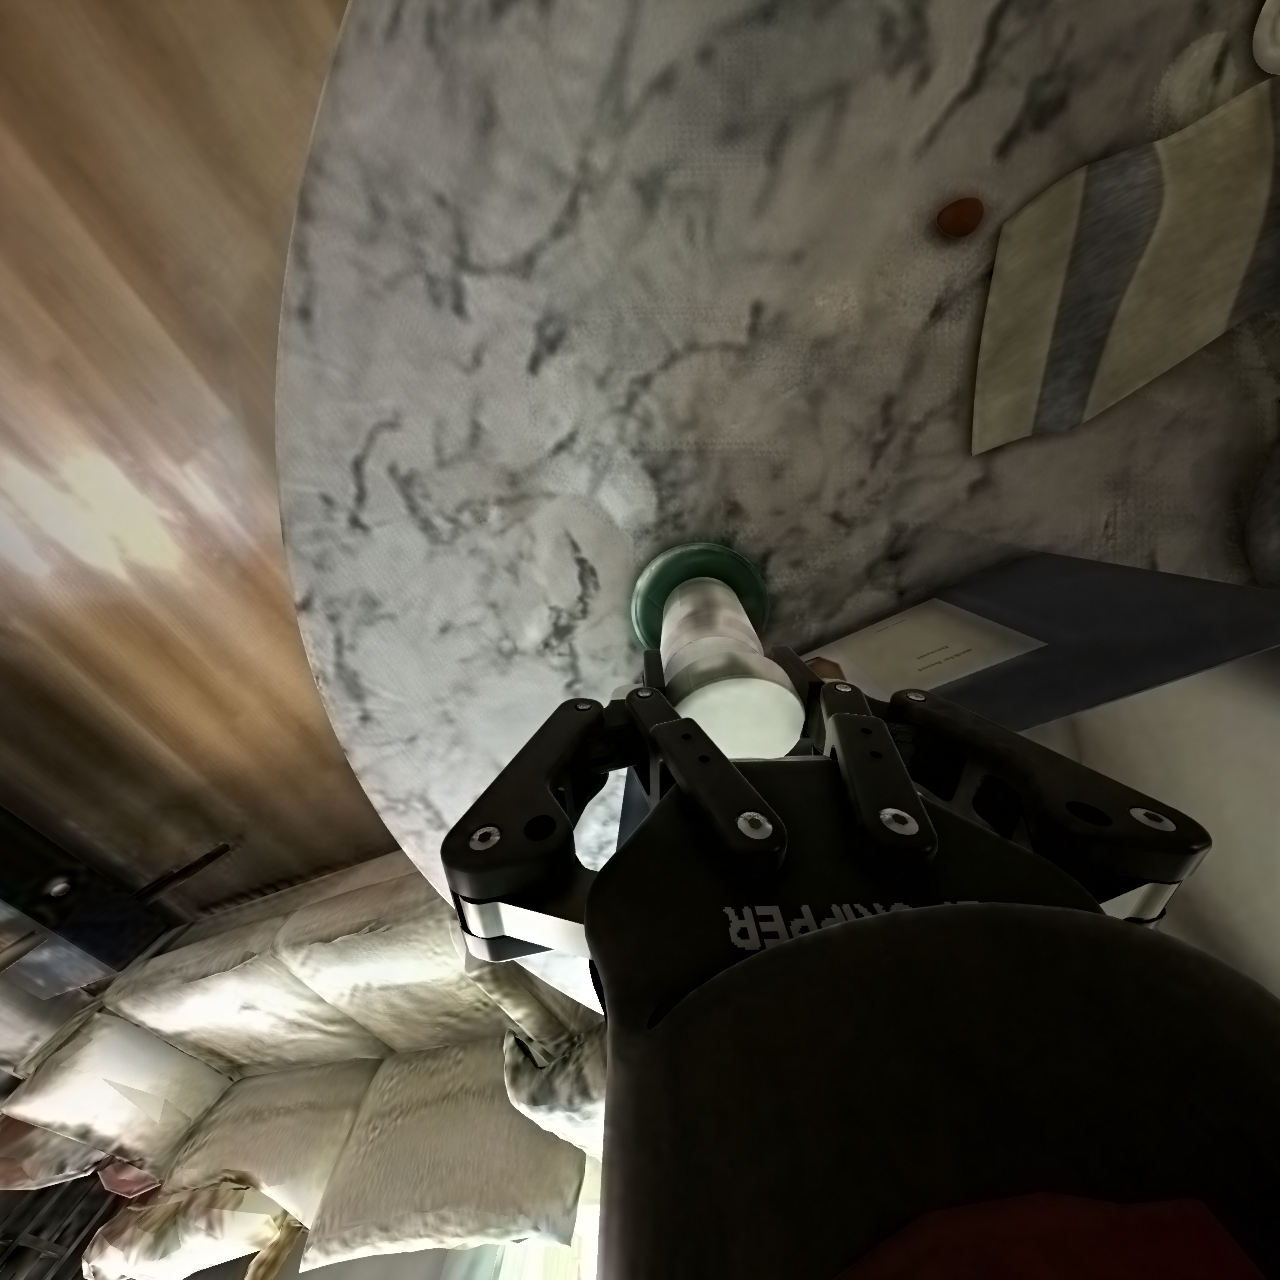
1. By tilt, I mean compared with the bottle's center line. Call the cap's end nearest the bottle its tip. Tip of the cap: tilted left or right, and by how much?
Left by 3.2°

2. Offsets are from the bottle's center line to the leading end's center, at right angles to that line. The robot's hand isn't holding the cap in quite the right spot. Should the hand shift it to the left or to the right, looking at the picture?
It should shift it to the left.

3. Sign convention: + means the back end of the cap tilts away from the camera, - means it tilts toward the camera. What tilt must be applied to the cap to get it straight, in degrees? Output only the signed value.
-11.4
